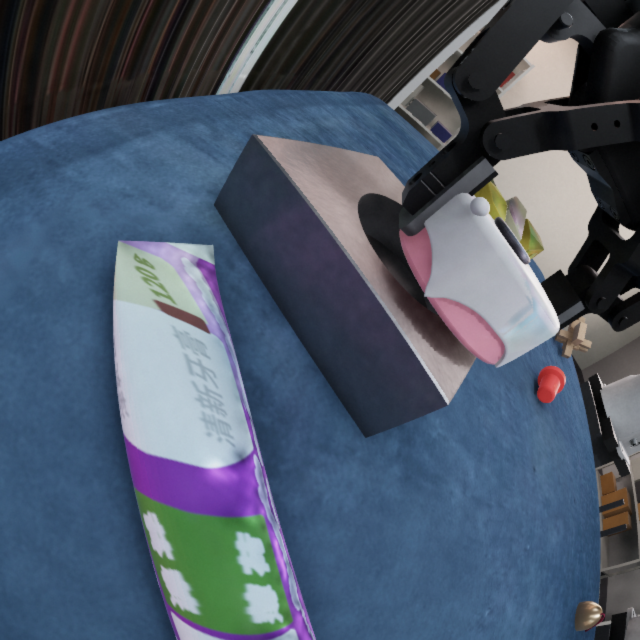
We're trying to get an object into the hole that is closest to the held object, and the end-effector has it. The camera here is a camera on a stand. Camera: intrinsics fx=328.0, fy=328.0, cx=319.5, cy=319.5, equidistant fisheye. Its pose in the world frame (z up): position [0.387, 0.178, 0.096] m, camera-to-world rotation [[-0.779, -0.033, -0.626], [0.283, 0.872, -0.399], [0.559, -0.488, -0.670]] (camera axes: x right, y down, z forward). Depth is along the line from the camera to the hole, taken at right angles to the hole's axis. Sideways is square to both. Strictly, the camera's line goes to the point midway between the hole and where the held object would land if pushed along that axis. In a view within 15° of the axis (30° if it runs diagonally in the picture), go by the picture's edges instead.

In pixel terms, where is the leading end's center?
[453, 290]
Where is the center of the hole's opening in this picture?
[419, 251]
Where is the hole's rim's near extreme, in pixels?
[386, 268]
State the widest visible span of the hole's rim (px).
158
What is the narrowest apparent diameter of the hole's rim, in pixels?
58
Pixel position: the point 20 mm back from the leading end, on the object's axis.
[493, 262]
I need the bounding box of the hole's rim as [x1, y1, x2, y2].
[357, 193, 467, 320]
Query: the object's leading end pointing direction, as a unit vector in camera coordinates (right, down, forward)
[-0.62, 0.51, 0.60]
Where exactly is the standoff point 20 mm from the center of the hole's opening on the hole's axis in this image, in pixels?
[451, 224]
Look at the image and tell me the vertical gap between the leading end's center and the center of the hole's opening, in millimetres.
7.9
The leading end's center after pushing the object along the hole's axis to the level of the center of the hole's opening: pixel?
[439, 300]
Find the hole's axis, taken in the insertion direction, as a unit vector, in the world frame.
[0.00, 0.00, -1.00]
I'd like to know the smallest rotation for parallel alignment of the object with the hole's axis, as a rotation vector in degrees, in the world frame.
[-2, 5, 0]
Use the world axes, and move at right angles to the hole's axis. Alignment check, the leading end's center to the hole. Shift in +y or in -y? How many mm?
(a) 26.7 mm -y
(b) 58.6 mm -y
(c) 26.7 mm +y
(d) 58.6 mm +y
a
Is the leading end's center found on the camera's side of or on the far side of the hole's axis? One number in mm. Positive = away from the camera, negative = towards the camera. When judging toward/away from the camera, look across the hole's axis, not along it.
-15.6
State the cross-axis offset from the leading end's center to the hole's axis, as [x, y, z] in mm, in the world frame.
[-4.5, -26.7, 0.0]
